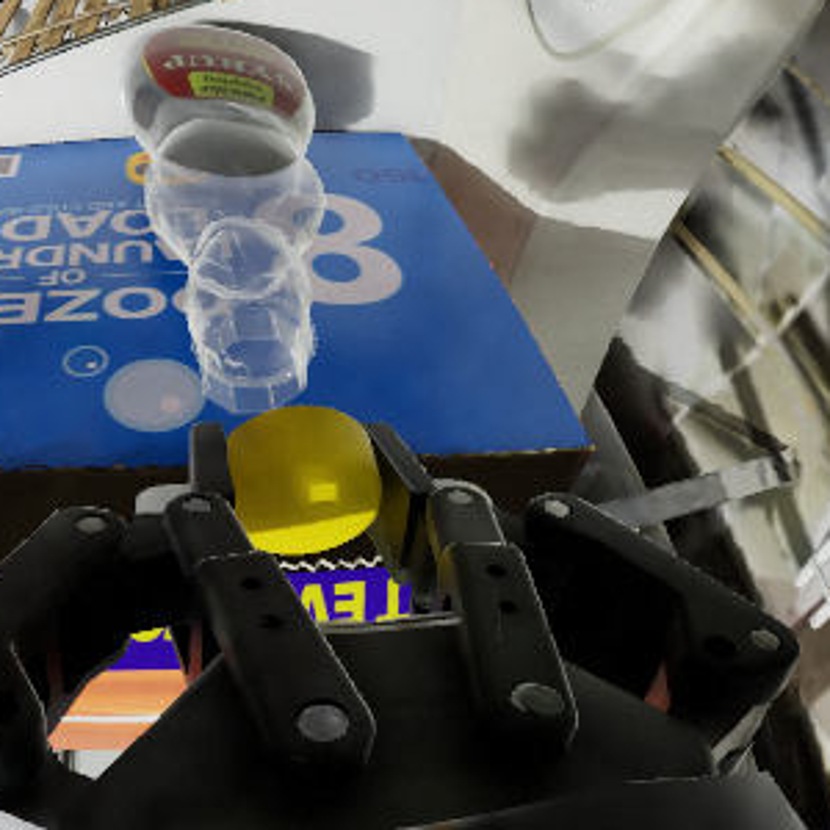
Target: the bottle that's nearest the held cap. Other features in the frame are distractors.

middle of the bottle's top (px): [255, 377]
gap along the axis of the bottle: 37 mm
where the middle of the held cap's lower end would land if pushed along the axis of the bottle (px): [276, 349]
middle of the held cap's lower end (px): [294, 458]
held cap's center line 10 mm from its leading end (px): [301, 493]
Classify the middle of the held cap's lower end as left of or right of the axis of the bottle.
right
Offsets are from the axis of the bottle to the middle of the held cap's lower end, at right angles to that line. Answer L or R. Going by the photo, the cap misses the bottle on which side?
R
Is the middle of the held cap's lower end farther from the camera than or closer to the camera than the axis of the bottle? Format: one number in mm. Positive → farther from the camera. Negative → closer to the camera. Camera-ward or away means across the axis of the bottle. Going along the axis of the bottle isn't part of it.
-9
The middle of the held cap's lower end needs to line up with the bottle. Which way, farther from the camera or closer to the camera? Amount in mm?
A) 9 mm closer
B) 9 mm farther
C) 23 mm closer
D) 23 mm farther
B
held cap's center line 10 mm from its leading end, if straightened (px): [300, 493]
